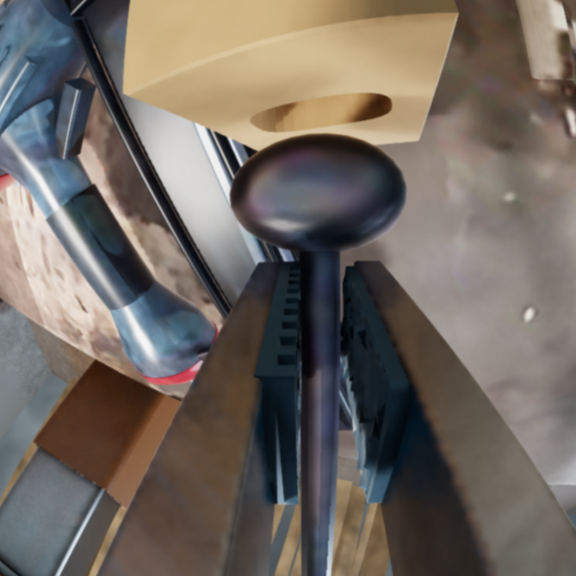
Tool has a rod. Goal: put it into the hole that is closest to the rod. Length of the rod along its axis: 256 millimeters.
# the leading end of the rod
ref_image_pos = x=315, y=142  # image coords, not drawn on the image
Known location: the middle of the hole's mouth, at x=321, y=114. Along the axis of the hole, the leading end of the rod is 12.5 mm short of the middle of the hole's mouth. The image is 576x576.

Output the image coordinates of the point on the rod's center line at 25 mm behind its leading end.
x=317, y=249
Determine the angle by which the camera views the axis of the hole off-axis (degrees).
71
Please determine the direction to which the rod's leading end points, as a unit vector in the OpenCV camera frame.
[-0.01, -1.00, 0.02]
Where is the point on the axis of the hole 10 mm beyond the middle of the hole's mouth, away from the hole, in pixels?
x=325, y=147
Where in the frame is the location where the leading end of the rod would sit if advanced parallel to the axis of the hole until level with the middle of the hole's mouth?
x=309, y=94
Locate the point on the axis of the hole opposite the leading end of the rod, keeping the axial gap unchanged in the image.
x=326, y=155
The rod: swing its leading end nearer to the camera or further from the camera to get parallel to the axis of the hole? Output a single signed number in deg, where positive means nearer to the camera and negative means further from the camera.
9
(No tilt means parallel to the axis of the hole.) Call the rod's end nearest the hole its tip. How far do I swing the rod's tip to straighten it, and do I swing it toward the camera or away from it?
9°, toward the camera
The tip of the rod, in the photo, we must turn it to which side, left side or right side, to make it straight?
left
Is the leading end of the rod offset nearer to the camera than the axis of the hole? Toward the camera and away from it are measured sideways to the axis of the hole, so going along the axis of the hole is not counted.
Yes
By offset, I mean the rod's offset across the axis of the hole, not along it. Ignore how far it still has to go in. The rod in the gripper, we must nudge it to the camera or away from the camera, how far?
Away from the camera, 16.0 mm.
